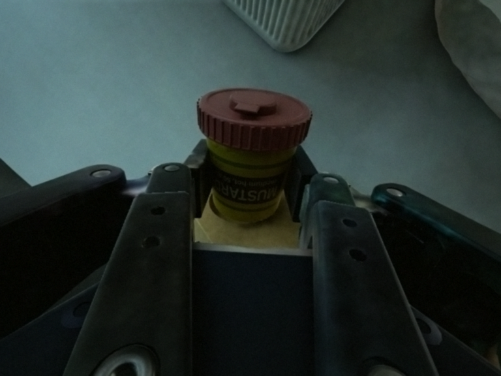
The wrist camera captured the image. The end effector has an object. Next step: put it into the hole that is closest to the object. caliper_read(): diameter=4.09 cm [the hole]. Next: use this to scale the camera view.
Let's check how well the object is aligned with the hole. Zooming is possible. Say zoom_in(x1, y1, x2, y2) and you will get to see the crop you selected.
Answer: zoom_in(150, 90, 360, 300)
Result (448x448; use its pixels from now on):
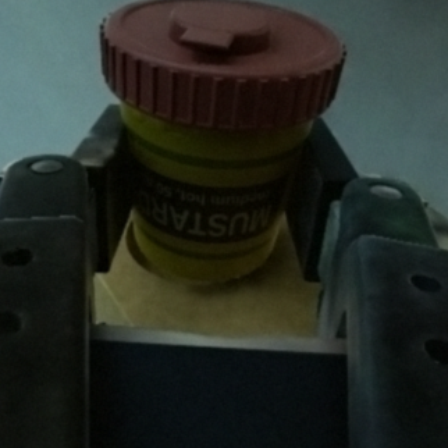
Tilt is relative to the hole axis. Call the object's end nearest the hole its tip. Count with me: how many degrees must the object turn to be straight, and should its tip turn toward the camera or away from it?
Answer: 3 degrees, toward the camera.
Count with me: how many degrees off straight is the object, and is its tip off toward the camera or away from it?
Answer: 3 degrees, away from the camera.
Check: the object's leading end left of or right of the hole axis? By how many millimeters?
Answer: 2.1 mm right
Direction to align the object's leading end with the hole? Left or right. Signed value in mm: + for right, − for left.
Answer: -2.1
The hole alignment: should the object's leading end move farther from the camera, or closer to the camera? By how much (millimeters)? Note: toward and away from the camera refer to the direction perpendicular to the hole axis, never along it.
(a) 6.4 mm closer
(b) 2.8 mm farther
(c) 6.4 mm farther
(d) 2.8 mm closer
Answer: c
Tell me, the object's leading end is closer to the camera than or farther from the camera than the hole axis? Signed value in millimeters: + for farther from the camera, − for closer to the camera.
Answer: -6.4
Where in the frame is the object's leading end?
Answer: [204, 231]
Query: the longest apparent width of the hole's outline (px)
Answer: 142
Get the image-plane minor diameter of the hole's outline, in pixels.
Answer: 89
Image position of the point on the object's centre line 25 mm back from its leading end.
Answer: [212, 153]
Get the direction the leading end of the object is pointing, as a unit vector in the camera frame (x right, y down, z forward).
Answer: [-0.09, 0.78, 0.62]
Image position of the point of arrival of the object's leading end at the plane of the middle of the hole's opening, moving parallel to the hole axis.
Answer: [203, 249]
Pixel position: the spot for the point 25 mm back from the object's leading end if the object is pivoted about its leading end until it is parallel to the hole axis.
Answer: [210, 150]
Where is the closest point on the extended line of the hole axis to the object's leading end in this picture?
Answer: [198, 217]
